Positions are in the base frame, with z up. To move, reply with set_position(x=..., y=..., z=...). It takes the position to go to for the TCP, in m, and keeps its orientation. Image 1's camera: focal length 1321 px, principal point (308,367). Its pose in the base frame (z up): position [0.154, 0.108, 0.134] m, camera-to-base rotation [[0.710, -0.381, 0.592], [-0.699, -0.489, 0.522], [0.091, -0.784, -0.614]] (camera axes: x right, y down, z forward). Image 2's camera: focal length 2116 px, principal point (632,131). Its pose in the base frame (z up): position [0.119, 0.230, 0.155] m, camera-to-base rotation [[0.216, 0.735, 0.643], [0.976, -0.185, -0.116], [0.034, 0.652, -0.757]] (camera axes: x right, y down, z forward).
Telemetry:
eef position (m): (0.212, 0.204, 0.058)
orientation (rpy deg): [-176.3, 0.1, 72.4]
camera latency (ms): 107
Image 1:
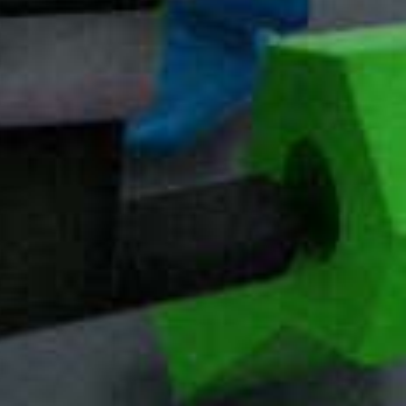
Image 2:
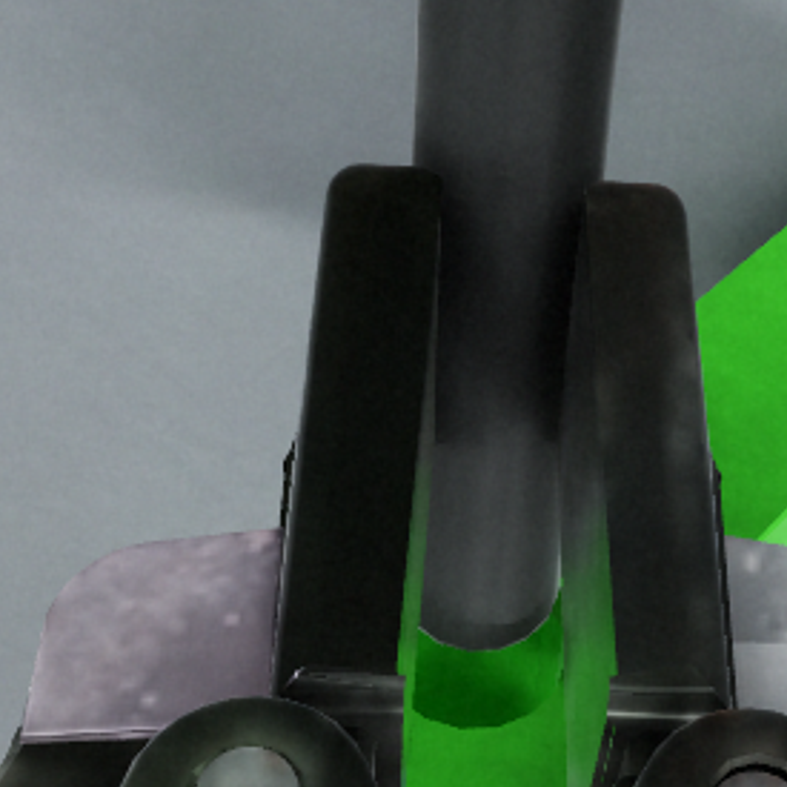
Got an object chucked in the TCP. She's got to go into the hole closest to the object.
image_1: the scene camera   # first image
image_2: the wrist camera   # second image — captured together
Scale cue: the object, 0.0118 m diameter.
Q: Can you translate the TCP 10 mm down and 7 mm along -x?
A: set_position(x=0.205, y=0.204, z=0.048)

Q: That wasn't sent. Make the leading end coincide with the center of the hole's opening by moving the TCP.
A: set_position(x=0.215, y=0.203, z=0.060)
